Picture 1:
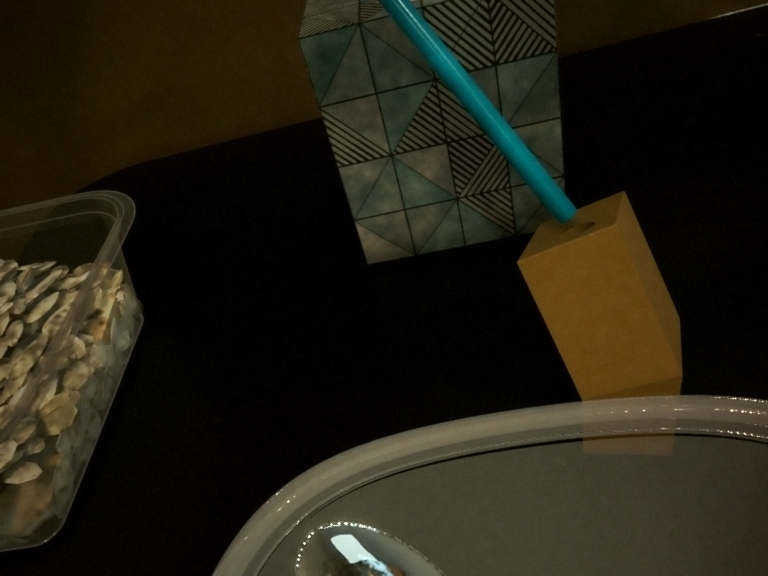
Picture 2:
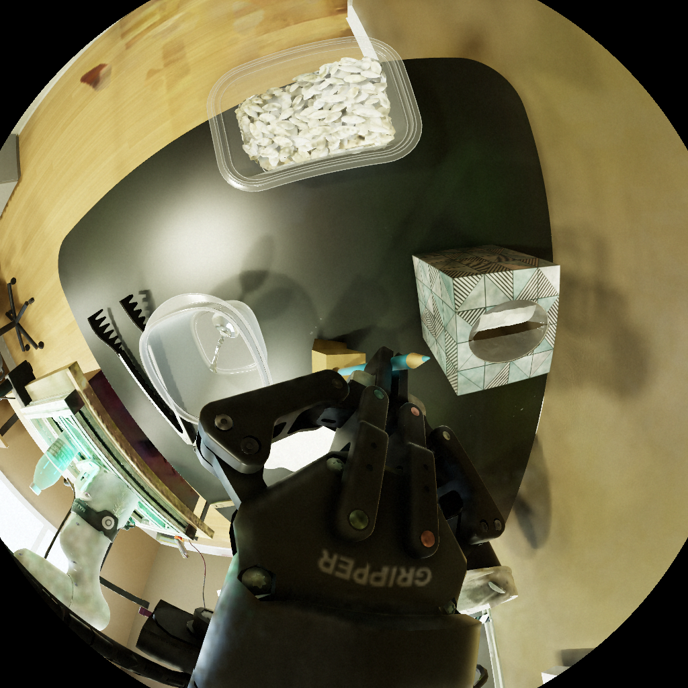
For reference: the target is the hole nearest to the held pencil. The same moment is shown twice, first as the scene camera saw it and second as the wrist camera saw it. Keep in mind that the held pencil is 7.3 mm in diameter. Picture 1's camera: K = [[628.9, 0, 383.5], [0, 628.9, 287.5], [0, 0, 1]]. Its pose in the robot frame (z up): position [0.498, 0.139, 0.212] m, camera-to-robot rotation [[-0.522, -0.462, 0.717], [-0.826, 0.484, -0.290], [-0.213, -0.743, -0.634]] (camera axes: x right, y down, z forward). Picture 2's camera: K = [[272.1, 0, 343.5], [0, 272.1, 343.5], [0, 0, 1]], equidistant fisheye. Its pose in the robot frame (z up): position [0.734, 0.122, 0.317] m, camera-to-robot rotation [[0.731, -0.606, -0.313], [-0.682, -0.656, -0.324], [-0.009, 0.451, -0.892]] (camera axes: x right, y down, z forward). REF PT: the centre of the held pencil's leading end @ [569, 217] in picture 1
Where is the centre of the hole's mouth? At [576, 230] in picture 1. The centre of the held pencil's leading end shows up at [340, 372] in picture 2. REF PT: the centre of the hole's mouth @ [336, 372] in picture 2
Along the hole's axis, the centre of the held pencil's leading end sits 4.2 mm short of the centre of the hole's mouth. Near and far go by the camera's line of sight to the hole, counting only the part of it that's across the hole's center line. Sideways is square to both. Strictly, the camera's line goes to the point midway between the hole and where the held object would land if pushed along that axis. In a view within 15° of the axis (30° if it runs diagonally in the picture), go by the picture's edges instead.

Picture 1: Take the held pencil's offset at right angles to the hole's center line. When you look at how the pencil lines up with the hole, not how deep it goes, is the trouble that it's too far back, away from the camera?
Yes
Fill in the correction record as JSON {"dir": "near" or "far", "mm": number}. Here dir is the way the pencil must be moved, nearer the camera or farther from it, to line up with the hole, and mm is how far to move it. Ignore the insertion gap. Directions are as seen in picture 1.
{"dir": "near", "mm": 3}
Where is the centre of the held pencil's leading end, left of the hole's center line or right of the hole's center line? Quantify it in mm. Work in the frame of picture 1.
1 mm left
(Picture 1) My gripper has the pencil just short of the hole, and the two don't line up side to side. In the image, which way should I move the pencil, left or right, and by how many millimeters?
Right, 1 mm
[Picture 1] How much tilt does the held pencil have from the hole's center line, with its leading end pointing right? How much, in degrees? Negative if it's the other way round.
+13.4
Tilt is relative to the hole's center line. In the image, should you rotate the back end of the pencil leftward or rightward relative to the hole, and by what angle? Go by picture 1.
Rightward, 13.4°
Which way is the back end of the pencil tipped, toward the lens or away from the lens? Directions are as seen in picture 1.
Toward the lens
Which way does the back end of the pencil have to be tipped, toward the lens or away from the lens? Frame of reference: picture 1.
Away from the lens
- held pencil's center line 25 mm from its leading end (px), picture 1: [522, 160]
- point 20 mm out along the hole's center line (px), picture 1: [552, 175]
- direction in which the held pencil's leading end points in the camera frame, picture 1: [0.66, 0.72, 0.19]
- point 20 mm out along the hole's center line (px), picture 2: [343, 376]
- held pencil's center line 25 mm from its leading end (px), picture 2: [346, 371]
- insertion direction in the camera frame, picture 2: [-0.37, -0.07, 0.92]
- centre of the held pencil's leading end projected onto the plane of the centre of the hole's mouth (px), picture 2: [339, 371]
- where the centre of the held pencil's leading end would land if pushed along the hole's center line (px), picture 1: [574, 229]
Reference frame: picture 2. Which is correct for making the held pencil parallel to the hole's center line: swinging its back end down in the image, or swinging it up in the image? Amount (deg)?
6.4° down
